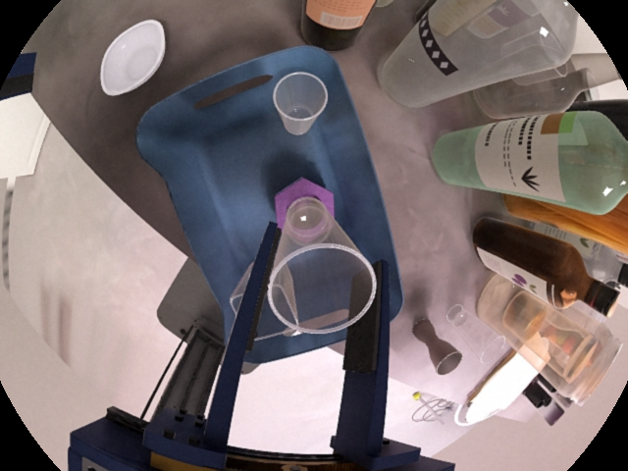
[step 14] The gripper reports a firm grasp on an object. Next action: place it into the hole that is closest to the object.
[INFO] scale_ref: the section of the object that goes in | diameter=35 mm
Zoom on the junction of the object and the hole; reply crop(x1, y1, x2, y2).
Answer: crop(220, 160, 400, 340)
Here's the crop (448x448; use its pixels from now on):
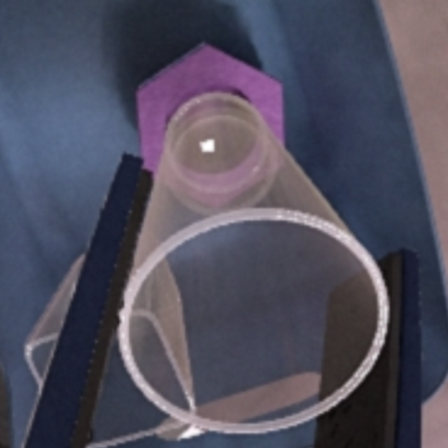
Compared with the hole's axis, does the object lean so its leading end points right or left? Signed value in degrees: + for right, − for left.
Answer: 0
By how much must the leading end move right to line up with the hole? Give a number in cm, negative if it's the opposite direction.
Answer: 0.00
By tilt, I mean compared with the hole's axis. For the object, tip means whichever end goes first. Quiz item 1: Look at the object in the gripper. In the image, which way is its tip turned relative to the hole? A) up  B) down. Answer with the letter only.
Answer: A
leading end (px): (216, 143)
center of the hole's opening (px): (211, 128)
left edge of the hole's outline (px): (164, 129)
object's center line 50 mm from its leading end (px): (229, 204)
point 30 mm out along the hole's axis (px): (216, 142)
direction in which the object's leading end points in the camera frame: [-0.09, -0.37, 0.92]
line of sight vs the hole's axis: 9 degrees
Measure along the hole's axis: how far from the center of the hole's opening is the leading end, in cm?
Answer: Unclear from nearly end-on: probably 2.30 to 4.70 cm. A look from the side would help.
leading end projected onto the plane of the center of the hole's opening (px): (211, 127)
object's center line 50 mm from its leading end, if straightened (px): (229, 179)
